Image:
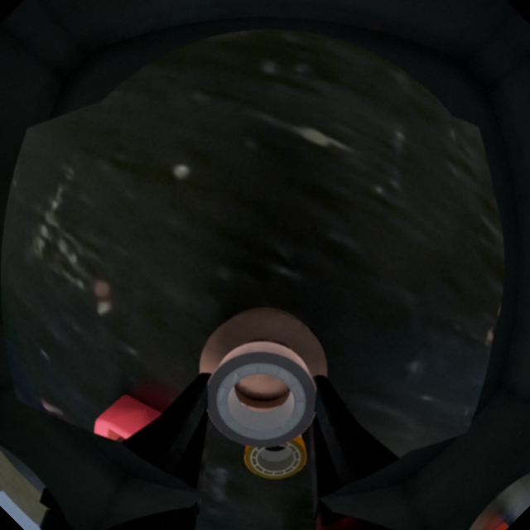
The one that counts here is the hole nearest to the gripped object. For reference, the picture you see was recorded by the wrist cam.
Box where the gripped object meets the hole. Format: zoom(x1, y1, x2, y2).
zoom(170, 290, 340, 460)
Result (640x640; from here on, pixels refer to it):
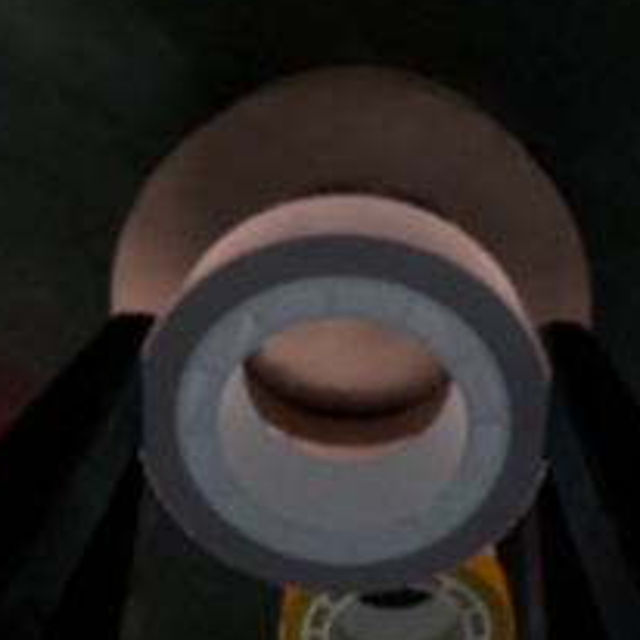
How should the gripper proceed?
Move the gripped object 6.1 mm away from the camera. Then push it straight in.
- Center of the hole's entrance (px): (348, 321)
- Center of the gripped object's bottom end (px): (347, 369)
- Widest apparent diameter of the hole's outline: 291 px
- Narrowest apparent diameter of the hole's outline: 265 px
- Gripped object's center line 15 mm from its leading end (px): (343, 422)
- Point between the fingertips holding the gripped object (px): (347, 354)
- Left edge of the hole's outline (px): (204, 305)
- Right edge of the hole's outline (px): (494, 331)
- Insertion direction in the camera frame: [0.02, 0.10, 0.99]
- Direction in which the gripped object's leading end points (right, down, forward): [0.02, 0.11, 0.99]
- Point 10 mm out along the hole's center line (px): (346, 343)
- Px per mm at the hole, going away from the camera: 5.9
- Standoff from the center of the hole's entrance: 34.4 mm
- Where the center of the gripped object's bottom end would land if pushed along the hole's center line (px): (355, 285)
